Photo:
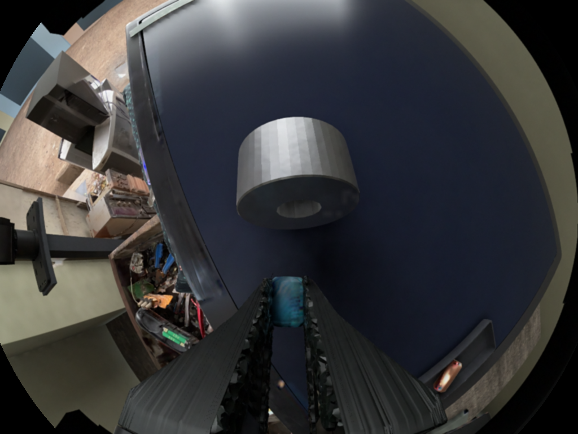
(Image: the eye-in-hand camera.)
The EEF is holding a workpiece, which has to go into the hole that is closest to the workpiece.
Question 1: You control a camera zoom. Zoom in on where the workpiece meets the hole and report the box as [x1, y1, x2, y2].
[180, 170, 400, 390]
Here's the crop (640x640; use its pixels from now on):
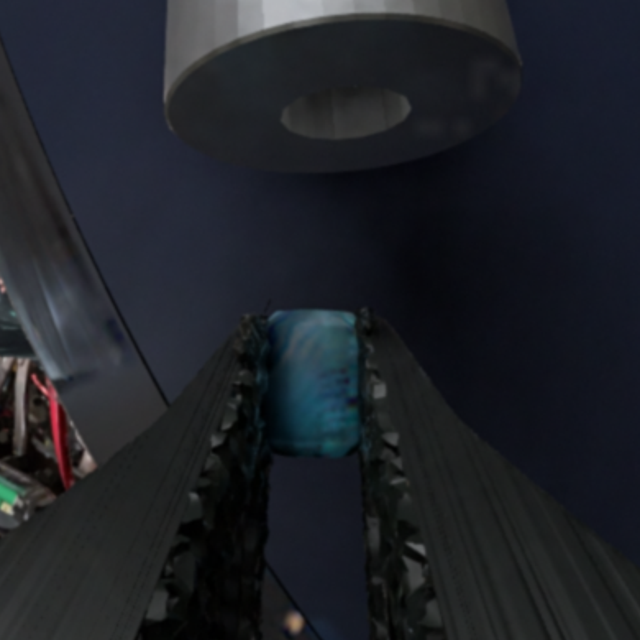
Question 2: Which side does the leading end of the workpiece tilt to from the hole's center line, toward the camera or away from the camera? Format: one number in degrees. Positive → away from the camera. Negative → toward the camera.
0.0
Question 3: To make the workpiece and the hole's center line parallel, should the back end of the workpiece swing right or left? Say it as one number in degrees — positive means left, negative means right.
-5.2
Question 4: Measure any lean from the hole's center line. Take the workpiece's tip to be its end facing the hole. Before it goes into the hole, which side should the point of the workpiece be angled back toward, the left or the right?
It should be angled back toward the left.
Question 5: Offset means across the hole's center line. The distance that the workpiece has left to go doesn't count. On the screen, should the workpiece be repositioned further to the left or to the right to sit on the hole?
It should be repositioned further to the right.
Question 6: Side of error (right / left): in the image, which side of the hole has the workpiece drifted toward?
Left
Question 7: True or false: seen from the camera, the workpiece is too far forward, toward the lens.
False
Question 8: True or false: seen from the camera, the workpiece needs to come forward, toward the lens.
True
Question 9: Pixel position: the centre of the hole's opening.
[346, 115]
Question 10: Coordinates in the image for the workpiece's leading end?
[314, 314]
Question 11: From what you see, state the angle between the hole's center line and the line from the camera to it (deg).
66.5 degrees
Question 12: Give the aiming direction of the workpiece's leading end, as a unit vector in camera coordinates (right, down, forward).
[0.01, -0.93, 0.37]
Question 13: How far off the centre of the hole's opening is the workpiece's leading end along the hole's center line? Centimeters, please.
3.00 cm
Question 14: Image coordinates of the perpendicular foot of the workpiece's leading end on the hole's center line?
[365, 304]
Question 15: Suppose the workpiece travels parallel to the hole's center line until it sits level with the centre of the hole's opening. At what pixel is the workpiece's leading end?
[300, 136]
